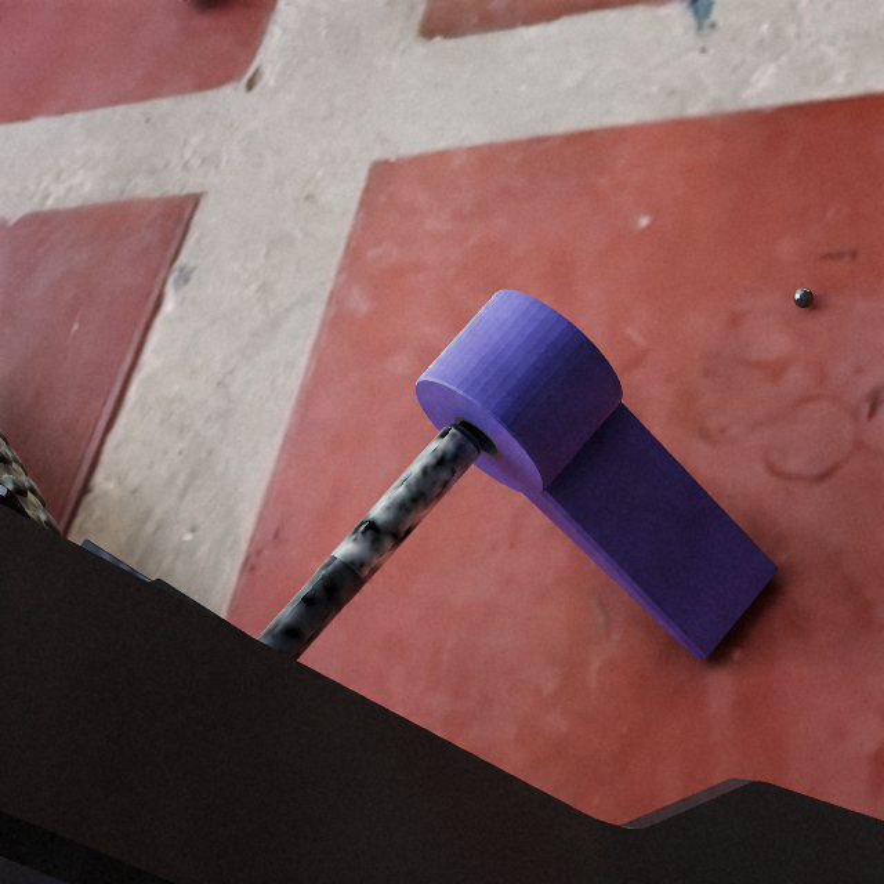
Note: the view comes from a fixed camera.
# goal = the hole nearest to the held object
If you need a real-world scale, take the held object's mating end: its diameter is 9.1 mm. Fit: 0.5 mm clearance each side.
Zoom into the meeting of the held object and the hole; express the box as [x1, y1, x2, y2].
[340, 380, 500, 540]
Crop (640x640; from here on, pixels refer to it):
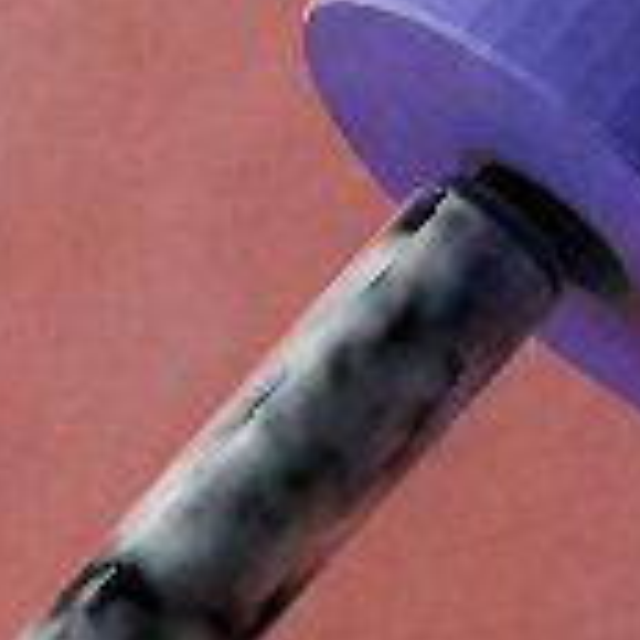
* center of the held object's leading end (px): (506,225)
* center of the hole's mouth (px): (553,232)
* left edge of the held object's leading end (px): (439,166)
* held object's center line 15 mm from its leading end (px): (318,437)
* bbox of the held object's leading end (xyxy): [438, 163, 574, 287]
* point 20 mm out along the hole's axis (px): (303,517)
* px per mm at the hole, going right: 19.6
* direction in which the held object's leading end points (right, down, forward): [0.64, -0.71, 0.29]
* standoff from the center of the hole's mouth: 1 mm
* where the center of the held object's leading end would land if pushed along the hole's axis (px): (520,209)
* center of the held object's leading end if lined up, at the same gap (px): (539,249)
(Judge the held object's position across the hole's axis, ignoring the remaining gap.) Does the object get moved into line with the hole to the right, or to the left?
right
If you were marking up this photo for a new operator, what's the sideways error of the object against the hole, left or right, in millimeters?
Left, 2 mm
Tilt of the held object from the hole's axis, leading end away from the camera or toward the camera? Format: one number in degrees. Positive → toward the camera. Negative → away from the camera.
-0.5
